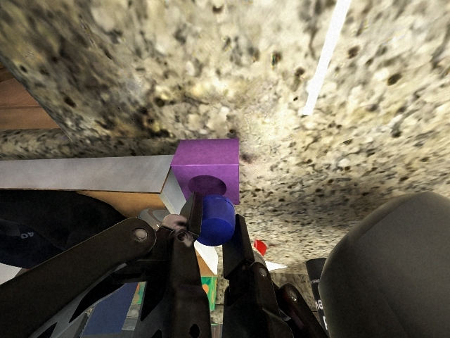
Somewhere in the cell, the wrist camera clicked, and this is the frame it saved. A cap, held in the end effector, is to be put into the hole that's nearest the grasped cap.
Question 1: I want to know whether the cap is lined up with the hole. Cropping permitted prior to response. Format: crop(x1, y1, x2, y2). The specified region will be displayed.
crop(140, 150, 260, 270)
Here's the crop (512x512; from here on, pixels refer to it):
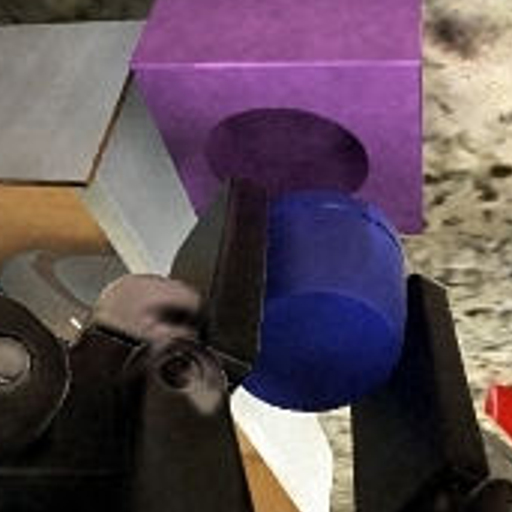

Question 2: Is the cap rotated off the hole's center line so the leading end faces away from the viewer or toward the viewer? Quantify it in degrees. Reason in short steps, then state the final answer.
If it were straight, the cap would be seen about 61° from end-on
It's seen about 40° from end-on
Its tail end leans 61 - 40 = 21° toward the viewer, so its leading end points away from the viewer
So: 21 degrees away
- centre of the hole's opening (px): (286, 162)
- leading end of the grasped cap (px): (314, 259)
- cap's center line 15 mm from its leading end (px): (314, 322)
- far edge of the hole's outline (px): (281, 208)
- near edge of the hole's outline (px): (292, 107)
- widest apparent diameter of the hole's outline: 167 px
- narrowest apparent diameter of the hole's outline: 99 px
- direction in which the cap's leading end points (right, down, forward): [-0.06, -0.43, 0.90]
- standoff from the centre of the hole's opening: 19.6 mm
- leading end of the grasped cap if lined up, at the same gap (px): (271, 250)
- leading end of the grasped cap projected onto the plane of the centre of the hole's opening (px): (325, 170)
